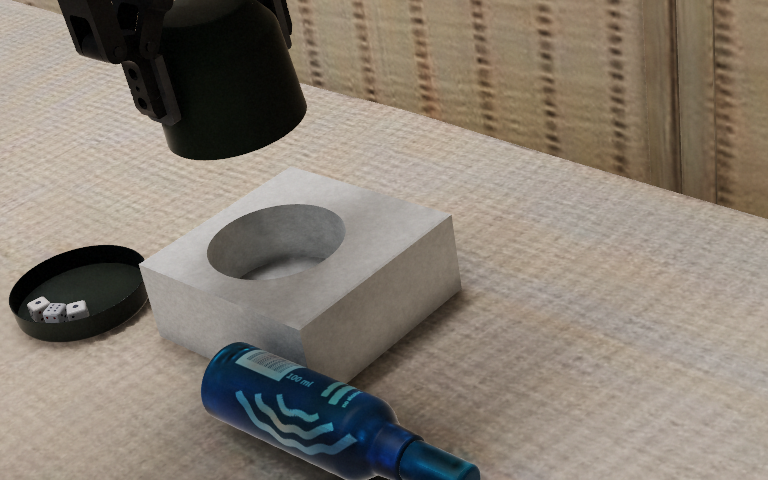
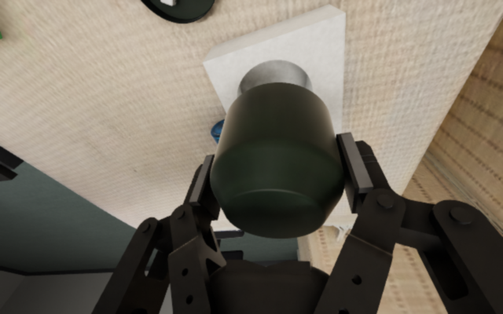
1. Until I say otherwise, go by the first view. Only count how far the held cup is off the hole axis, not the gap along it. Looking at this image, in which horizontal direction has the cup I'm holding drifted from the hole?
To the left.
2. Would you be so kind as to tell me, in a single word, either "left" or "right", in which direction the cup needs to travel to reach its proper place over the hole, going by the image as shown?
right
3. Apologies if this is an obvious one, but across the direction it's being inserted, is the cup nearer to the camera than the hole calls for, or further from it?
further
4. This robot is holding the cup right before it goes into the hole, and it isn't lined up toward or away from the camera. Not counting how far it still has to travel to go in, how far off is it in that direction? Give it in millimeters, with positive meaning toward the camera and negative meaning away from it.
-9.1 mm
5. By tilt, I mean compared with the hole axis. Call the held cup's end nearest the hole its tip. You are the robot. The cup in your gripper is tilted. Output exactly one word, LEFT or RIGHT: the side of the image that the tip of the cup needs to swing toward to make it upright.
LEFT
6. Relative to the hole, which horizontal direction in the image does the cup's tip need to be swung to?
Left
